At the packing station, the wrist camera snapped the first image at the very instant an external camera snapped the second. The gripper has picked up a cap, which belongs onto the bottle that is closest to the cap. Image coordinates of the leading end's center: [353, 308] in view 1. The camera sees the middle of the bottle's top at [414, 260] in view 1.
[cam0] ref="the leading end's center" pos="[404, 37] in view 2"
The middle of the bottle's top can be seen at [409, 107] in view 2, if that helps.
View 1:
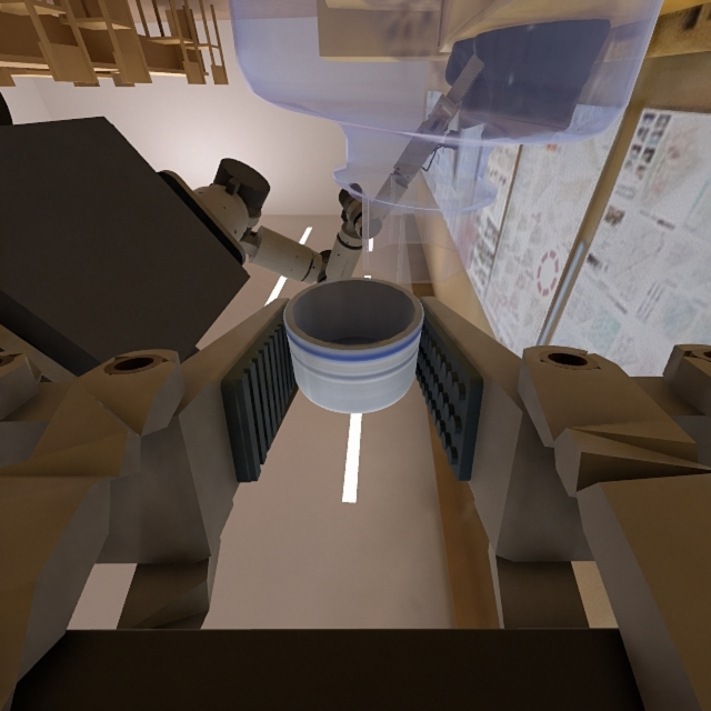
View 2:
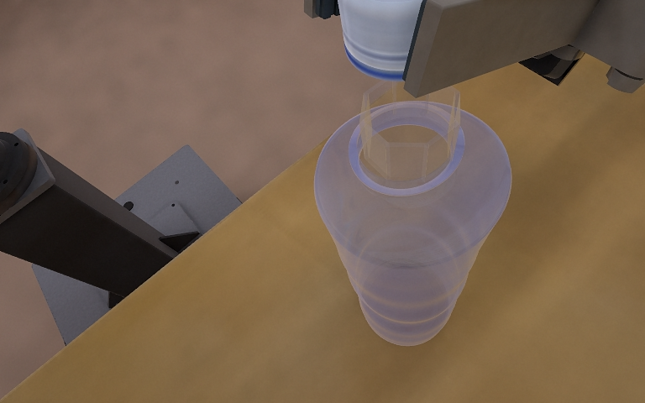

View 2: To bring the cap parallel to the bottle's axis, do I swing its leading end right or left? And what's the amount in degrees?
left, 1°
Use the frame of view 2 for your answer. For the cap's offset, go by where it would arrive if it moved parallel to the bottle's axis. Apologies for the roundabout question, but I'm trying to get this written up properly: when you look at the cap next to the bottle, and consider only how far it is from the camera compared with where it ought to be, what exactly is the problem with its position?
It's too far from the camera
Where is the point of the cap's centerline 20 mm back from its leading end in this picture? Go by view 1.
[355, 369]
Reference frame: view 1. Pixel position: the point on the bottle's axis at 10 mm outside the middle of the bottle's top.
[411, 294]
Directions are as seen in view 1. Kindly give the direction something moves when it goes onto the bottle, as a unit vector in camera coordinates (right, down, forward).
[-0.02, -0.78, -0.62]
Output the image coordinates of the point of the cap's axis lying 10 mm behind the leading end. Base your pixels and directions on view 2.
[404, 4]
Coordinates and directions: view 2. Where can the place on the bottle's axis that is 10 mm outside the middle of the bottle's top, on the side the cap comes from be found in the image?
[410, 80]
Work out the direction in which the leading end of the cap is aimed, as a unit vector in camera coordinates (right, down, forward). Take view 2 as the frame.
[0.19, 0.45, 0.87]
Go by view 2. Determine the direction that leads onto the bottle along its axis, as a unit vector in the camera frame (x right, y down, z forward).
[0.18, 0.46, 0.87]
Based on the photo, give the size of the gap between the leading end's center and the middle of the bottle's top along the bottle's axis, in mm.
6.9 mm
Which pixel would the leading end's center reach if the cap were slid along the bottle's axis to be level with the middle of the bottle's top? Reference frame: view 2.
[404, 56]
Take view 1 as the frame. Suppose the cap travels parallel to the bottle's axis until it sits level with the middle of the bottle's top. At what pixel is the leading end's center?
[352, 281]
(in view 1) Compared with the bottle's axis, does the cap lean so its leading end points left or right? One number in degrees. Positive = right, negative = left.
0
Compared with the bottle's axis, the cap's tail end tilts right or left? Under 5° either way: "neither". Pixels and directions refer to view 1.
neither
